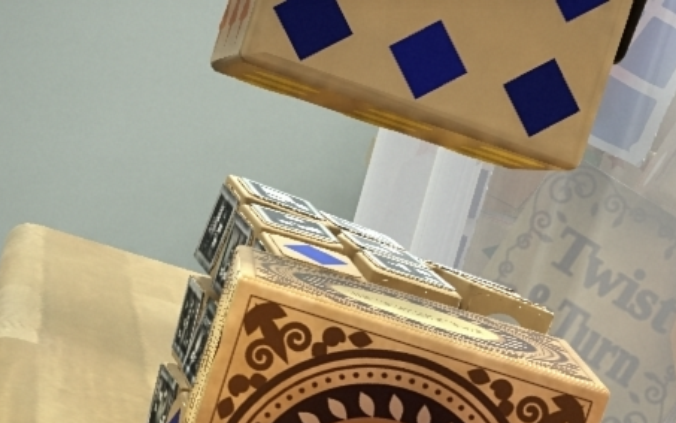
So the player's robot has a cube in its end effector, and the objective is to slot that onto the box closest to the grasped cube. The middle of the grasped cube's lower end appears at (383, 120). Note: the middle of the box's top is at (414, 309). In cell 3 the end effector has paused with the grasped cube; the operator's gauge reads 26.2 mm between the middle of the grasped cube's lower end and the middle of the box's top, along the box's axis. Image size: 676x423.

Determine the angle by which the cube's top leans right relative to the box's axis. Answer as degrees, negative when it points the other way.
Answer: 0

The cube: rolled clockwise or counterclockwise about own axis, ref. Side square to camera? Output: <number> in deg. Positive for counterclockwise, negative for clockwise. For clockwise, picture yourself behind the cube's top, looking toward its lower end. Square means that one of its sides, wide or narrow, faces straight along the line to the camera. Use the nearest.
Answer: 8

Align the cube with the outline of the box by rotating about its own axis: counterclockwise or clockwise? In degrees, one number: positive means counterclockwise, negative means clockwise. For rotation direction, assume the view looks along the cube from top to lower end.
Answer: -4

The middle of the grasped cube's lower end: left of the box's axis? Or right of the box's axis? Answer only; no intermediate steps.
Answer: Left

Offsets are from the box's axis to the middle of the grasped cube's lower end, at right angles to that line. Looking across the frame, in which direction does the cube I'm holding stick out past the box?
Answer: To the left.

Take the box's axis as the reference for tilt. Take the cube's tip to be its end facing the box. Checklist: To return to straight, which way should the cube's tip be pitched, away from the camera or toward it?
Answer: The tip should be pitched 5° away from the camera.

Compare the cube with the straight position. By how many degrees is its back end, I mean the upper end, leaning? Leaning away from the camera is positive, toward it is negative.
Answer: +5°

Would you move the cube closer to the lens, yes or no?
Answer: Yes

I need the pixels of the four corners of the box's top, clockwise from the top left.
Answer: (234, 237), (569, 340), (615, 390), (238, 275)

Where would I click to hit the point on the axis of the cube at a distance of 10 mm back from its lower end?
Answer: (402, 61)

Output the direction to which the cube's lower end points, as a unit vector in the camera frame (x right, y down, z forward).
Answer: [-0.31, 0.95, 0.01]

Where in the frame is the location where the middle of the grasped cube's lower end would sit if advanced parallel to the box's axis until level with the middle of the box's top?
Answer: (335, 275)
